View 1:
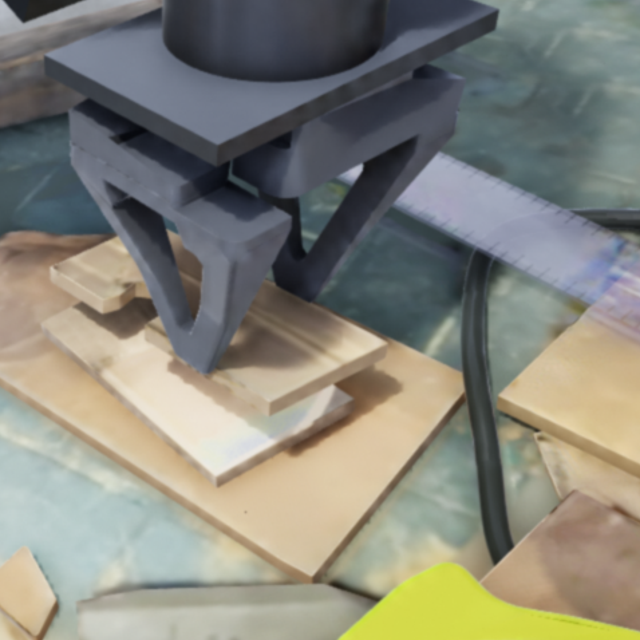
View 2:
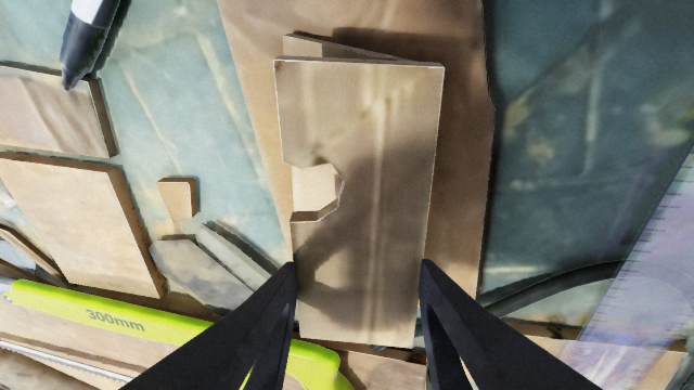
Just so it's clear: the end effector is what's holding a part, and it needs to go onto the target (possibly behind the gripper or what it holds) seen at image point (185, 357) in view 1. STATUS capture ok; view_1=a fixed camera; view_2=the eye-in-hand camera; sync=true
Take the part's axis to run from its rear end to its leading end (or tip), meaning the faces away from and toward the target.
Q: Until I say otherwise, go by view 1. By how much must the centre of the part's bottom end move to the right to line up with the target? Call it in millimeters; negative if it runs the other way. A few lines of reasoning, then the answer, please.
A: Leading end at [205, 316], target at [185, 357]
Gap along the axis ≈ 20.3 mm
Pushed straight on, it lands at [210, 357]
Its miss has a component of 24.3 px to the right
Scale that way ≈ 2.93 px/mm
Offset = 24.3 / 2.93 = 8.3 mm
Answer: -8.3
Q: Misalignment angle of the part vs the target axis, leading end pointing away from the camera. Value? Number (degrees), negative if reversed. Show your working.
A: If it were straight, the part would be seen about 44° from end-on
It's seen about 55° from end-on
Its rear end leans 55 - 44 = 11° further from the camera, so its leading end points nearer to the camera
Answer: -11
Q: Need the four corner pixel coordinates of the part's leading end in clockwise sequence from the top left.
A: [50, 282], [147, 232], [384, 356], [278, 424]
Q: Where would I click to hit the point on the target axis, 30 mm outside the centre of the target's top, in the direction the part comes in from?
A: [176, 297]
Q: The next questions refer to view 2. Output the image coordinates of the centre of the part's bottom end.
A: [357, 223]
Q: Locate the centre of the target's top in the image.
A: [353, 180]
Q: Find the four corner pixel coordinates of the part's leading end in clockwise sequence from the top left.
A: [277, 57], [441, 55], [411, 333], [303, 331]
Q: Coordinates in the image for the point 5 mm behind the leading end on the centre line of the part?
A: [357, 230]
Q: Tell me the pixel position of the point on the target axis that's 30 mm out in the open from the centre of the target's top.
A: [334, 223]
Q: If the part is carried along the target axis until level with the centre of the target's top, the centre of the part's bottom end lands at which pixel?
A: [367, 194]
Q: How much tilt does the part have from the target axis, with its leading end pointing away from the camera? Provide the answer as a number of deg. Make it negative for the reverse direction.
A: 8
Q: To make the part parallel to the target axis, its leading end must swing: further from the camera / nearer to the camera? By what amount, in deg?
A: 8 deg nearer
